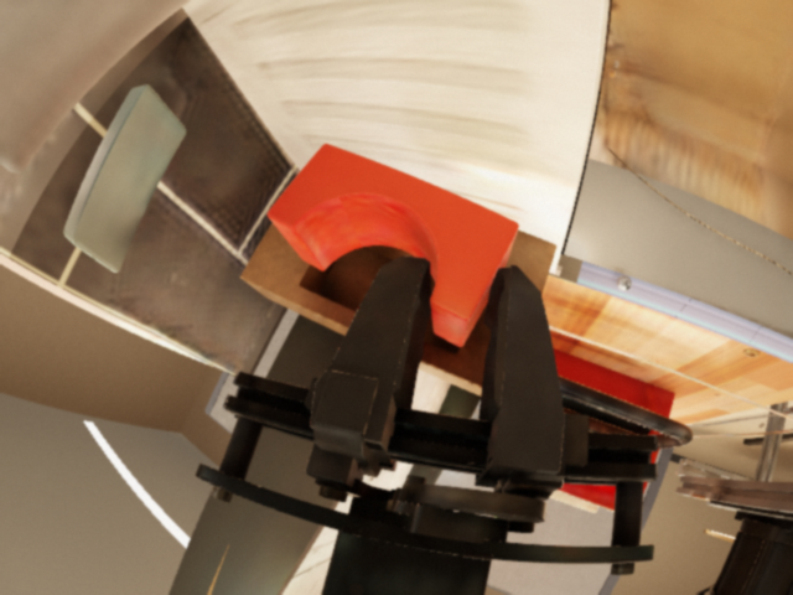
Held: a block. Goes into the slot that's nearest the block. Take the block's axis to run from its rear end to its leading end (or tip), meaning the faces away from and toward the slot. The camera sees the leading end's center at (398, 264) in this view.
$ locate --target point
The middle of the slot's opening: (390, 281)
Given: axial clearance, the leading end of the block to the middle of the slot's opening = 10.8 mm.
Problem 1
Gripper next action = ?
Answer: Twist the block 6° counterclockwise, as seen from its rear end. Move the block 4.4 mm left. Then slide it straight in.

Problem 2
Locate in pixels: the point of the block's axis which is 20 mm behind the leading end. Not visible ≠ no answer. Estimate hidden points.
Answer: (390, 234)

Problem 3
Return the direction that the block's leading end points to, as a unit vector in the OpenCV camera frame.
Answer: [0.12, 0.33, 0.94]

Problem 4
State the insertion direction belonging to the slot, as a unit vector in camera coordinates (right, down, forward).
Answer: [0.12, 0.32, 0.94]

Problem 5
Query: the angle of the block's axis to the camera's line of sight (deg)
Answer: 25

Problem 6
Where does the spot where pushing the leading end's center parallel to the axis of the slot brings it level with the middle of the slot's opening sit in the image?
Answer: (402, 277)

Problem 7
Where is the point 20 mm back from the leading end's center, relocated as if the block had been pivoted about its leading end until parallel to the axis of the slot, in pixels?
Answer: (390, 235)
